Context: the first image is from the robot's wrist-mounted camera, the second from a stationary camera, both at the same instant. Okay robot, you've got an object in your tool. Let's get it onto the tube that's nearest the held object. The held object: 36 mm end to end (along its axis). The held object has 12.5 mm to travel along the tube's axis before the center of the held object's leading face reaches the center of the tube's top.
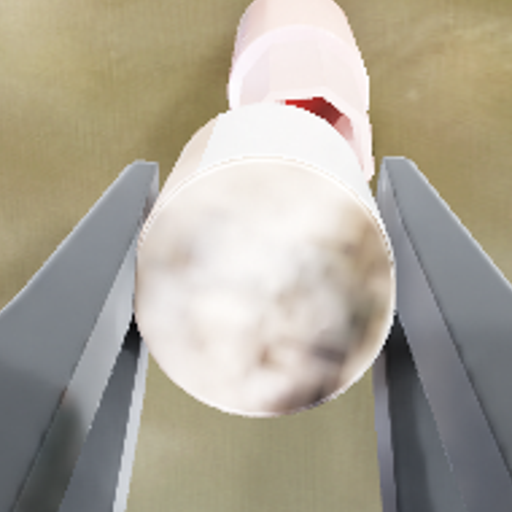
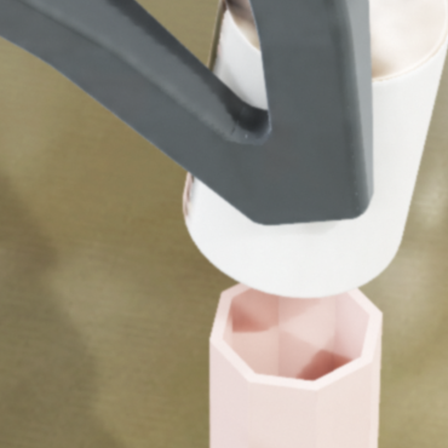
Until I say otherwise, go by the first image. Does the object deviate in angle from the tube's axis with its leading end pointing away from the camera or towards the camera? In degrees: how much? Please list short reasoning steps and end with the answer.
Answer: Leading end at (267, 199)
30 mm back along its center line: (264, 269)
If it were straight, that would be at (266, 308)
The difference has a component of 37.6 px towards the camera
At about 9.14 px/mm, that's 37.6 / 9.14 = 4.1 mm
Its tail end leans asin(4.1 / 30) = 8° that way, so its leading end points away from the camera
Answer: 8 degrees away

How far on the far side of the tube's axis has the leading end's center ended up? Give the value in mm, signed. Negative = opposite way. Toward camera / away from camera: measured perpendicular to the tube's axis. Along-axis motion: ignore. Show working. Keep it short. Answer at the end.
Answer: The first image: leading end at (267, 199), tube at (304, 153)
The second image: leading end at (292, 218), tube at (296, 327)
Let g be the gap along the axis, d the offset away from the first image's camera, and s the offset to the right in the first image
s ≈ -5.4 mm
In the first image it looks 5.5 mm out along the axis: 0.32 g + 0.94 d + 0.05 s = 5.5
In the second image it looks 12.7 mm out along the axis: 0.69 g + 0.15 d - 0.71 s = 12.7
Solving: g = 12.4 mm, d = 1.9 mm
Answer: +1.9
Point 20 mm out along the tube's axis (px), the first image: (310, 206)
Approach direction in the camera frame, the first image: [0.02, -0.17, 0.99]
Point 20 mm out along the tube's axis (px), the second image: (298, 207)
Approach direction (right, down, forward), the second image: [0.00, 0.72, 0.70]
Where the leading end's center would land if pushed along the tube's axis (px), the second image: (291, 292)
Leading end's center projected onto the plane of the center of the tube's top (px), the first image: (268, 167)

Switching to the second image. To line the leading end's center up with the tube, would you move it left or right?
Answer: Right

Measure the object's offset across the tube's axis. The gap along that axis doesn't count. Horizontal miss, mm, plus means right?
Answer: -0.7 mm
